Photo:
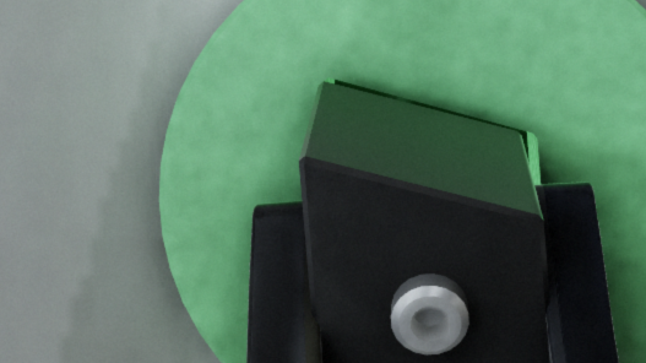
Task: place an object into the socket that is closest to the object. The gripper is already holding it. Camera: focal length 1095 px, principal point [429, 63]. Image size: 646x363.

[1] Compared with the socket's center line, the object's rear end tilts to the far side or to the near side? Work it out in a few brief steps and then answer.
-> If it were straight, the object would be seen about 17° from end-on
It's seen about 24° from end-on
Its rear end leans 24 - 17 = 7° to the far side, so its leading end points to the near side
So: far side
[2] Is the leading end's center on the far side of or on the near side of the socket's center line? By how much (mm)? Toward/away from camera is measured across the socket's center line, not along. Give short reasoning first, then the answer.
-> Leading end at [430, 193], socket at [439, 206]
Gap along the axis ≈ 2.6 mm
Pushed straight in, it lands at [430, 187]
Its miss has a component of 19.6 px to the near side
Scale that way ≈ 7.54 px/mm
Offset = 19.6 / 7.54 = 2.6 mm
So: near side, 2.6 mm
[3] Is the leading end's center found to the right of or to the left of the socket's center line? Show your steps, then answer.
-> Leading end at [430, 193], socket at [439, 206]
Gap along the axis ≈ 2.6 mm
Pushed straight in, it lands at [430, 187]
Its miss has a component of 8.8 px left
Scale that way ≈ 7.84 px/mm
Offset = 8.8 / 7.84 = 1.1 mm
So: left
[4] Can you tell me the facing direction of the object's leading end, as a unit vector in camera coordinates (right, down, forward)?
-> [-0.01, -0.30, 0.95]
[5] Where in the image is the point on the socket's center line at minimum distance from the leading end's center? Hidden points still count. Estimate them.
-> [440, 212]
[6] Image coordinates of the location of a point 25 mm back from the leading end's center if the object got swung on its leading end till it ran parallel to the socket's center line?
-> [431, 265]
